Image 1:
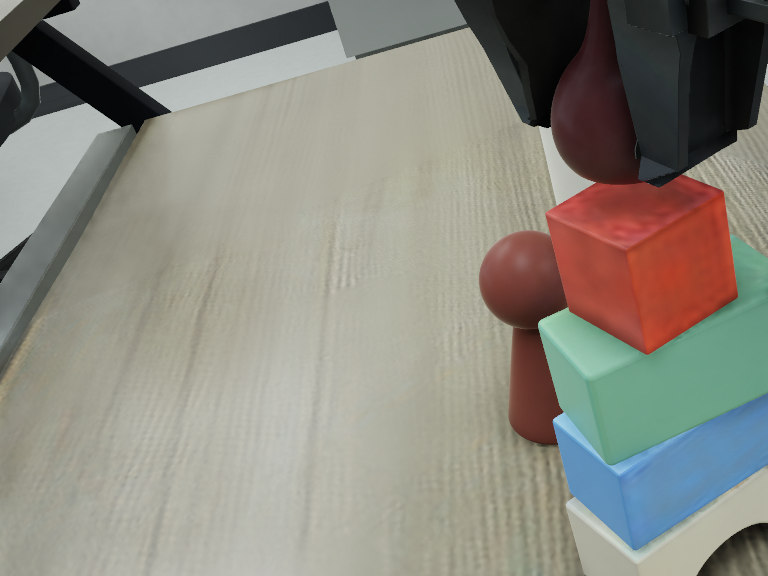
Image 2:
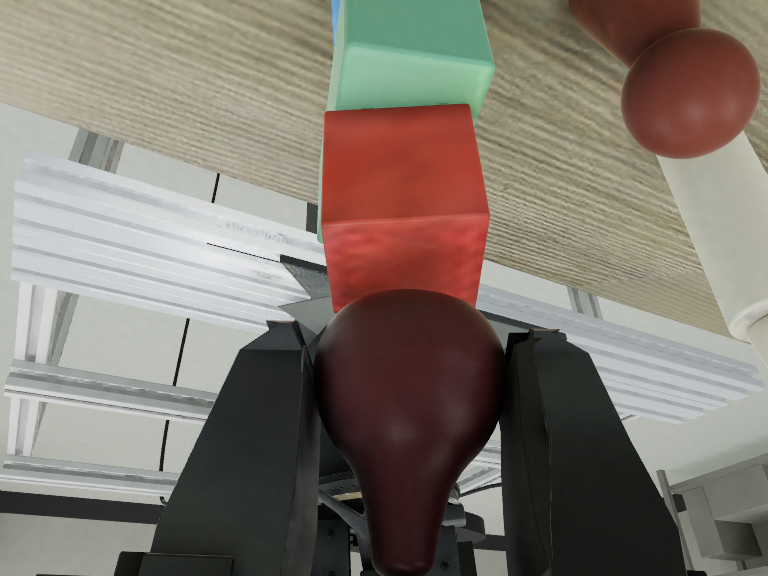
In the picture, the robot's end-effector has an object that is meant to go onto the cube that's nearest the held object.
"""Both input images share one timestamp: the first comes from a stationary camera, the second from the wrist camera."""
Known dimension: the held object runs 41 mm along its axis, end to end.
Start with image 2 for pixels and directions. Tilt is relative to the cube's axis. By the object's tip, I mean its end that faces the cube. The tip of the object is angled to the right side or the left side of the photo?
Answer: It is angled to the right side.
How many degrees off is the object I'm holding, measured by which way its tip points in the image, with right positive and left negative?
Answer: 5°
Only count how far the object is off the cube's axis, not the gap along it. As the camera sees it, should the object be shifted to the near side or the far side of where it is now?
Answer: the near side
